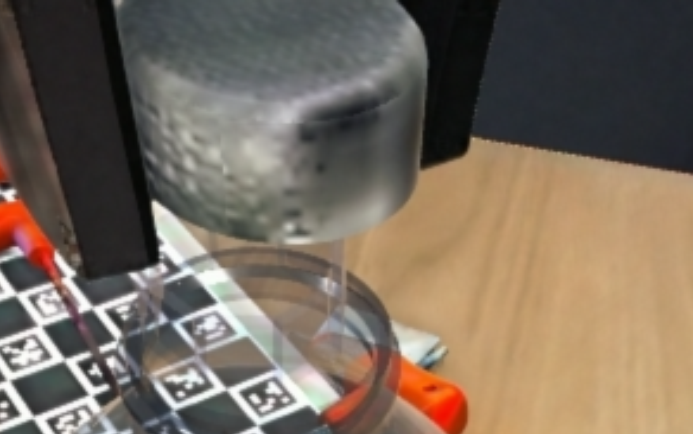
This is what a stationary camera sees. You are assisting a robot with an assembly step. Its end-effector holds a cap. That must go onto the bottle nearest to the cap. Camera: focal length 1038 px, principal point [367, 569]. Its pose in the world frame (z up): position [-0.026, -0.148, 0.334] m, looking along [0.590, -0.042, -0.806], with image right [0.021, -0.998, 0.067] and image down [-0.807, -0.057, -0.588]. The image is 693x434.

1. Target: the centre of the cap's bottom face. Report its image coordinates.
[274, 151]
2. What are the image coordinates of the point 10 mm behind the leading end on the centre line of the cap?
[276, 41]
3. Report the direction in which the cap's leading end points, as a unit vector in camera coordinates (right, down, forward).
[-0.09, 0.57, 0.81]
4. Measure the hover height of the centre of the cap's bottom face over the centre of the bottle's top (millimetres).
10.2 mm
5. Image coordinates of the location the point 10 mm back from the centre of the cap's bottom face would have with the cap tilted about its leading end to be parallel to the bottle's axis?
[274, 40]
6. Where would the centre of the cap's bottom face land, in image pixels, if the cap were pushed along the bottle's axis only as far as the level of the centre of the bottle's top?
[275, 247]
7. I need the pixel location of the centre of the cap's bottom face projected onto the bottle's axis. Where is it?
[237, 160]
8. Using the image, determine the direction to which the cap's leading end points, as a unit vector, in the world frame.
[0.01, 0.02, -1.00]
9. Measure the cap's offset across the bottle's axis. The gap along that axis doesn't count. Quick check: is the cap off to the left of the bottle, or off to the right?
It's off to the right.
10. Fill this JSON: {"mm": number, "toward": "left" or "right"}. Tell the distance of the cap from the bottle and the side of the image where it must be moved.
{"mm": 3.3, "toward": "left"}
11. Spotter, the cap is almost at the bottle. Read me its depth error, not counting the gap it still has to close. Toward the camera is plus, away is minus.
-1.4 mm
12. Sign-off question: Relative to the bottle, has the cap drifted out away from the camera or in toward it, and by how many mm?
Out away from the camera, 1.4 mm
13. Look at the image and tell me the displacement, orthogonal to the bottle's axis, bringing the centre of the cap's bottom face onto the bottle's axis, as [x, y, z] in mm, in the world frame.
[-1.7, 3.1, 0.0]
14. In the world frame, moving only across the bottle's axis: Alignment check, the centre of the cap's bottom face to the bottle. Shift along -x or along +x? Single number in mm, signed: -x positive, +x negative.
1.7
